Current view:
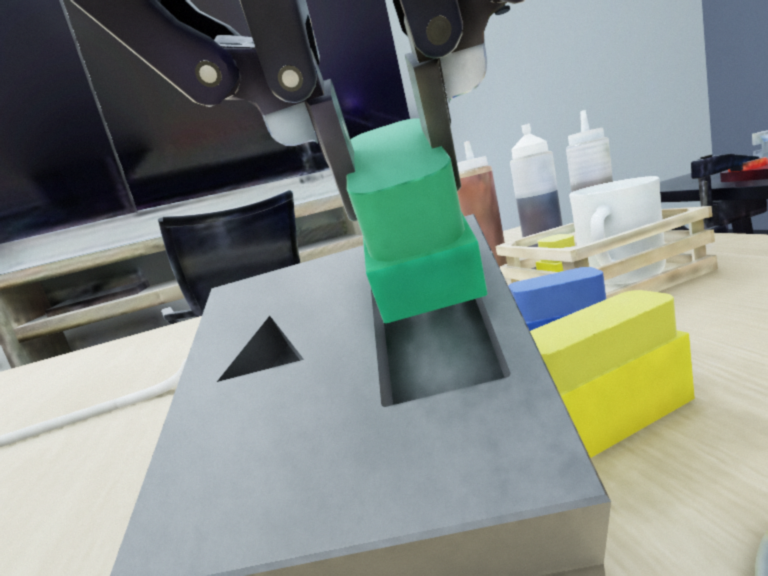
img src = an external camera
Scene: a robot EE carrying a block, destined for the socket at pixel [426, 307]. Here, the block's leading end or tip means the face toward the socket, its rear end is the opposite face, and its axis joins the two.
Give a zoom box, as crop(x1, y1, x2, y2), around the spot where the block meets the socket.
crop(220, 100, 630, 510)
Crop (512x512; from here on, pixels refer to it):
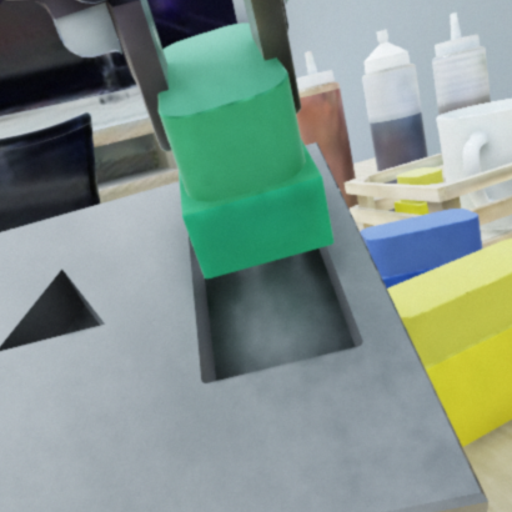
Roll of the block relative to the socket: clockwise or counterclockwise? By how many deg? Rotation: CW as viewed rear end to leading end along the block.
Counterclockwise, 2°
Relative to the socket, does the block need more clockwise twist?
Yes.
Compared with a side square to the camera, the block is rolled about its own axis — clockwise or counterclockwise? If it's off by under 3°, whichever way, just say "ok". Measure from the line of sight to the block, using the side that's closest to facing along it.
ok
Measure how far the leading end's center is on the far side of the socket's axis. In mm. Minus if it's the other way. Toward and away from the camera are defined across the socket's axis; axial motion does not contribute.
19.9
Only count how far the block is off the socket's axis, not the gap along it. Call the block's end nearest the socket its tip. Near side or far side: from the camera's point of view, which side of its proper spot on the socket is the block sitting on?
Far side
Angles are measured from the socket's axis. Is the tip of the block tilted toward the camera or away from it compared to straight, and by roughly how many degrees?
Toward the camera, 6°
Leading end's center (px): (249, 196)
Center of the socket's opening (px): (257, 259)
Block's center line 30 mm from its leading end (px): (222, 96)
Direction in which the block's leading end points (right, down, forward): [0.27, 0.79, 0.54]
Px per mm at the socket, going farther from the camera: 2.6
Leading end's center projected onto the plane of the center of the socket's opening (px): (253, 211)
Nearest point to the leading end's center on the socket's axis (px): (252, 244)
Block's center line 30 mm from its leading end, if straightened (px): (222, 101)
